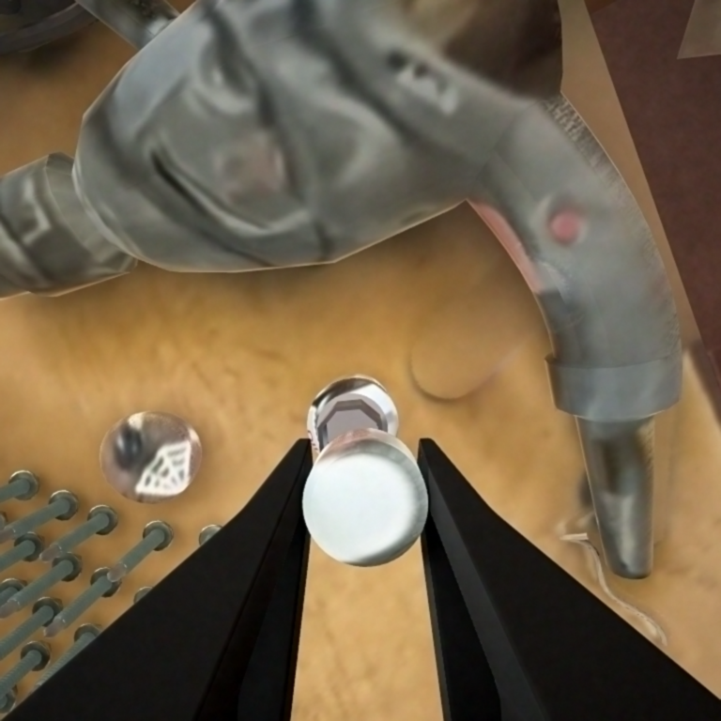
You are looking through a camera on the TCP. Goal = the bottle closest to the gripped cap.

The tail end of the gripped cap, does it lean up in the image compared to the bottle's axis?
Yes

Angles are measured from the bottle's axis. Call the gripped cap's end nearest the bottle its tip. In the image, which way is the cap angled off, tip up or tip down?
Tip down

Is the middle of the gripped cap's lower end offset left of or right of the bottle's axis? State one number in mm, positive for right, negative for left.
4.6

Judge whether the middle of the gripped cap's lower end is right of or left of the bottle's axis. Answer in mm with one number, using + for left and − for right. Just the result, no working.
-4.6

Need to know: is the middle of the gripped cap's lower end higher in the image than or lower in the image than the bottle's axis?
Lower

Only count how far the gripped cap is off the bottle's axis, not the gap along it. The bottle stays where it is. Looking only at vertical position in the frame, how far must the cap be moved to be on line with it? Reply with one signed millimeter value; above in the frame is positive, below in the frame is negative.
+5.4 mm

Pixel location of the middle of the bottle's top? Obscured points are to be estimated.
[350, 438]

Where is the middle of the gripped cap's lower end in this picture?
[365, 482]

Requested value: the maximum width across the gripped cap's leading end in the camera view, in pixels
110

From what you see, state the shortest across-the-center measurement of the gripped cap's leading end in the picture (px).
108

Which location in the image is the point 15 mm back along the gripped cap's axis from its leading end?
[365, 498]

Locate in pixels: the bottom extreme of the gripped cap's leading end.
[365, 537]

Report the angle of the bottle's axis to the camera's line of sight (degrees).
11

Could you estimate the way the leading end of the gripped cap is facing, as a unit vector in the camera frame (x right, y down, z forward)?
[0.02, 0.04, 1.00]

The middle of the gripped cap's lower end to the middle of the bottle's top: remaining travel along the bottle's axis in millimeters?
Can't tell exactly when looking along the axis: probably 27 to 42 mm. A look from the side would help.

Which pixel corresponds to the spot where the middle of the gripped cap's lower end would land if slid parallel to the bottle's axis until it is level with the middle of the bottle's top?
[365, 455]
